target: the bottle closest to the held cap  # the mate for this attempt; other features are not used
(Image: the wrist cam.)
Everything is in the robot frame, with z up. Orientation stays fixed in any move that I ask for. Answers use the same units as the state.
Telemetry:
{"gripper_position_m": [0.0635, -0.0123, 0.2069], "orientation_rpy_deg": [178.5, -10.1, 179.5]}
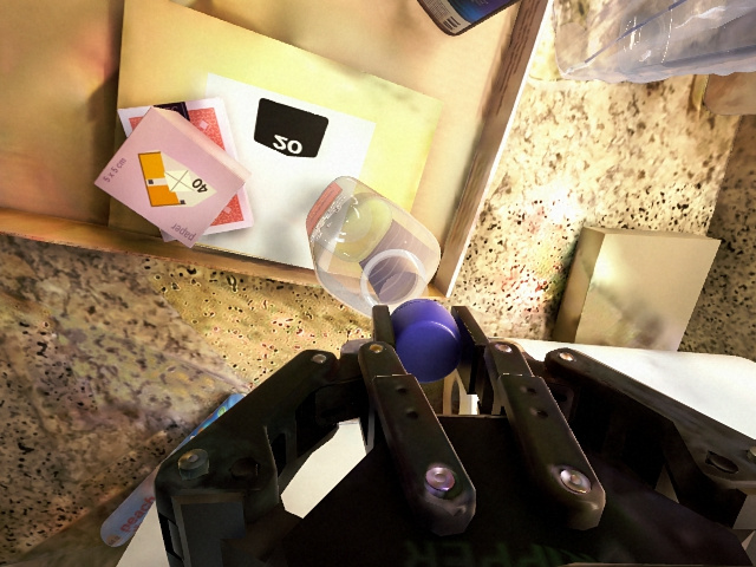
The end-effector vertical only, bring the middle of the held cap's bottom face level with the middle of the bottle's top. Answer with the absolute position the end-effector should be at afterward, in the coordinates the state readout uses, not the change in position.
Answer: [0.0635, -0.0123, 0.1985]
